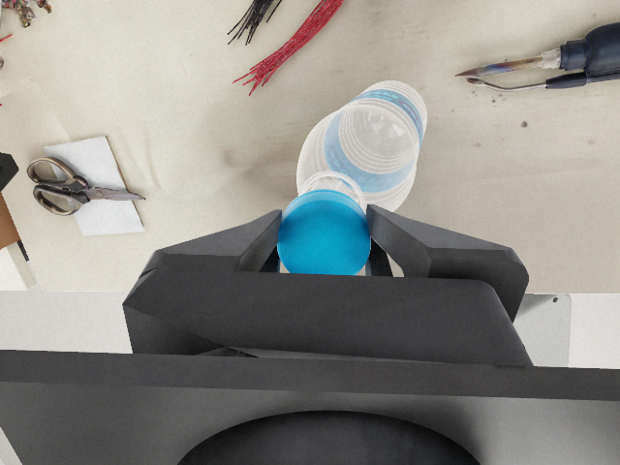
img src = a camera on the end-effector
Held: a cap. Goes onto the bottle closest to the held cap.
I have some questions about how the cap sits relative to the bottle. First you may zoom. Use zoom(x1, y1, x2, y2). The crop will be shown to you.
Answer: zoom(230, 120, 430, 320)
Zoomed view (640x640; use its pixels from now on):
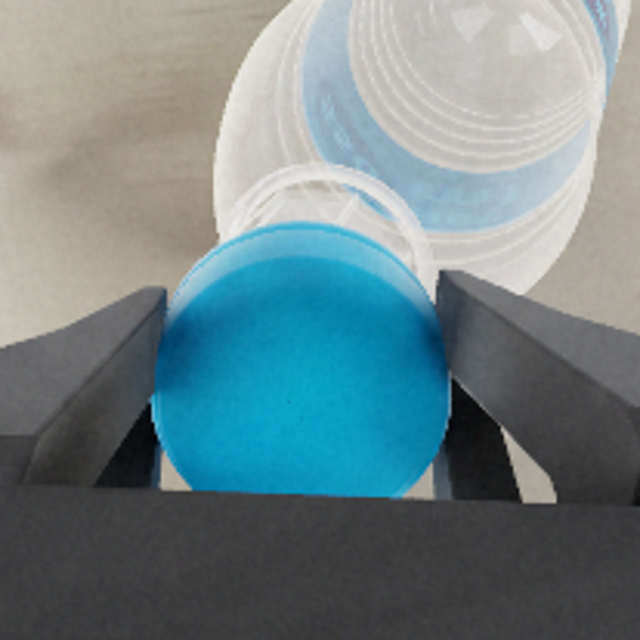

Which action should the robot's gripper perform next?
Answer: Swing the cap's rear end 14.7 deg left and 3.9 deg down in the image, pivoting on its leading end. Move the cap 5.9 mm left and 3.8 mm down in the image. Then push it straight on.

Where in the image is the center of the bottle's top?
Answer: [299, 307]

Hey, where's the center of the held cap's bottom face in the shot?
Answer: [300, 356]

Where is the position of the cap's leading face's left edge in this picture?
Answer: [159, 352]

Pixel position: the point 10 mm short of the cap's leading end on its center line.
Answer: [300, 390]

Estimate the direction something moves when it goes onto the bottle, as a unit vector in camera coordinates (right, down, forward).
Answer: [0.29, -0.42, 0.86]

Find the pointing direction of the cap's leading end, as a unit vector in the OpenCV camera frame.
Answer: [0.03, -0.37, 0.93]

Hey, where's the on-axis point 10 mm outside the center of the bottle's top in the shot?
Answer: [279, 338]

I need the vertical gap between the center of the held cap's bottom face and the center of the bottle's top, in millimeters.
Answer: 22.0 mm

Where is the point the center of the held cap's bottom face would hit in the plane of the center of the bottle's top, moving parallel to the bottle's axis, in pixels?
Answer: [344, 285]
